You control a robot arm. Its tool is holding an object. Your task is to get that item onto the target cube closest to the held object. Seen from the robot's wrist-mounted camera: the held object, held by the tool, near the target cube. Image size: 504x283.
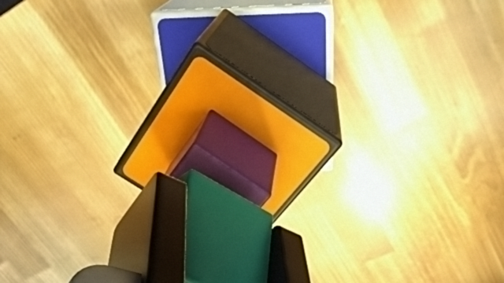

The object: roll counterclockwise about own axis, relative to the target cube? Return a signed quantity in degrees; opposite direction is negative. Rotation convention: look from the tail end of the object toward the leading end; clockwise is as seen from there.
-8

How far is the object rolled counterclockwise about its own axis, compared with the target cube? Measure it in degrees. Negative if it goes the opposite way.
-8

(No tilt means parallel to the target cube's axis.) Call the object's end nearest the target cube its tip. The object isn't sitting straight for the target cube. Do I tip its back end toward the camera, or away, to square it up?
Toward

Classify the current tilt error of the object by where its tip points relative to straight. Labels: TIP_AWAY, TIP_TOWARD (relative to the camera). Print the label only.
TIP_TOWARD

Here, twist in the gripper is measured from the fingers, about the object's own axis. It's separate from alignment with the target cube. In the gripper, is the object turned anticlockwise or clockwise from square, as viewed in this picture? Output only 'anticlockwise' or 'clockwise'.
clockwise

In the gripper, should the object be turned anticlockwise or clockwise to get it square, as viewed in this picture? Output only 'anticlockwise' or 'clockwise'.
anticlockwise

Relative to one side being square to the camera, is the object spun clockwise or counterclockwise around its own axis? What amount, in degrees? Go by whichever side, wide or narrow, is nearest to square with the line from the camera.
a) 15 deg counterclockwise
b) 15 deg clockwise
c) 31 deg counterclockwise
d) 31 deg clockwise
d

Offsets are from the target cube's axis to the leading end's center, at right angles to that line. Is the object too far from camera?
No

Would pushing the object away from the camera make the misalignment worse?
No
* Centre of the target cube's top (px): (207, 202)
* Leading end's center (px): (203, 210)
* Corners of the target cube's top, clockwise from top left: (193, 142), (273, 196), (220, 255), (144, 207)
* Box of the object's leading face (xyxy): [134, 166, 275, 245]
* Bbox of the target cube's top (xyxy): [144, 142, 273, 255]
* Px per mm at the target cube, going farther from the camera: 3.1
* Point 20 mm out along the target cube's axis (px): (191, 247)
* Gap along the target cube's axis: 10.5 mm
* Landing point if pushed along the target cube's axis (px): (211, 188)
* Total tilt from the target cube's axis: 25 deg
